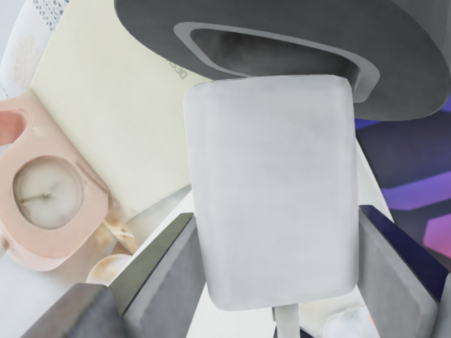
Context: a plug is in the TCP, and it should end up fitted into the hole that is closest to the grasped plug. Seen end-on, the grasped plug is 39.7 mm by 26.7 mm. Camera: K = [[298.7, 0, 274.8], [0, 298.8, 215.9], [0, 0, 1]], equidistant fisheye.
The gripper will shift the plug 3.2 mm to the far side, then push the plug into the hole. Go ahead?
Not yet. Tilt the plug's rear end 21.7° left and 3.2° to the near side, pivoting on its leading end. Turn it 15.5° counterclockwise, as seen from its rear end. Then make that move, and slide it straight in.
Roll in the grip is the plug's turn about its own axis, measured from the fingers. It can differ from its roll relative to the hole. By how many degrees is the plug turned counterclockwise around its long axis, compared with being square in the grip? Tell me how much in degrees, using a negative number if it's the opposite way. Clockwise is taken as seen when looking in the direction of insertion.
-7.3
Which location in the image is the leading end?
[265, 85]
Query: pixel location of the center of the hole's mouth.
[275, 63]
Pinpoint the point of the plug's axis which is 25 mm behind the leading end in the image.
[273, 182]
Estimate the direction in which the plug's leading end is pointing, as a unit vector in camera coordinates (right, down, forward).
[-0.08, -0.97, -0.24]
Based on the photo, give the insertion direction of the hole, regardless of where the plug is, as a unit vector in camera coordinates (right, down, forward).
[0.29, -0.95, -0.14]
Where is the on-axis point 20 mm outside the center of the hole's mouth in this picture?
[253, 133]
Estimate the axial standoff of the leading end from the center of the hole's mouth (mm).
7.6
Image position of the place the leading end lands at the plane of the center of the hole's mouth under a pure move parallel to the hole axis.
[273, 58]
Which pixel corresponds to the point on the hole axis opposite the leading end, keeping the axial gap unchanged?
[267, 89]
